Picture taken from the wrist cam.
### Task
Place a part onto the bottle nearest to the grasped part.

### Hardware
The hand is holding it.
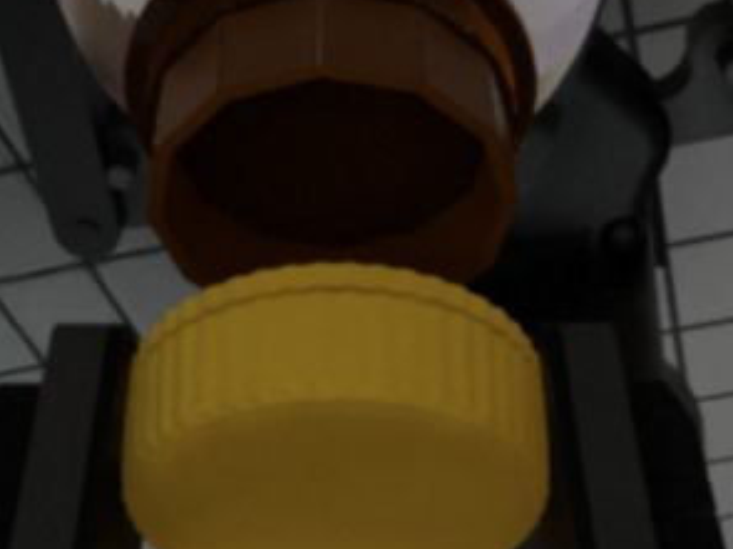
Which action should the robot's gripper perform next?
Swing the part's tail end 2.2° closer to the camera, pivoting on its leading end. Move the part 15.9 mm closer to the camera. Then push it straight on.

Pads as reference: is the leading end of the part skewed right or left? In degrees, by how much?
Right, 0.4°

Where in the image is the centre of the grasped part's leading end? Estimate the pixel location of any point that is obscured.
(337, 391)

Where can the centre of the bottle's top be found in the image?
(332, 211)

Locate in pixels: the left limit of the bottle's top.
(145, 211)

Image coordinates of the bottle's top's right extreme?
(517, 210)

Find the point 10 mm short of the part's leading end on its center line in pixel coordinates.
(337, 481)

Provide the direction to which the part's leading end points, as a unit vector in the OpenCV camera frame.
[-0.03, -0.80, 0.61]

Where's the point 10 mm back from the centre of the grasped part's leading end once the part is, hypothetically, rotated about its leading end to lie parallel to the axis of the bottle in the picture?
(338, 479)

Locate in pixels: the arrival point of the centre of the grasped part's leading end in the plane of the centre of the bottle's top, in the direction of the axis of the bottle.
(337, 321)

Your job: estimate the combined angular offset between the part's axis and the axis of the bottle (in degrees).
2.3°
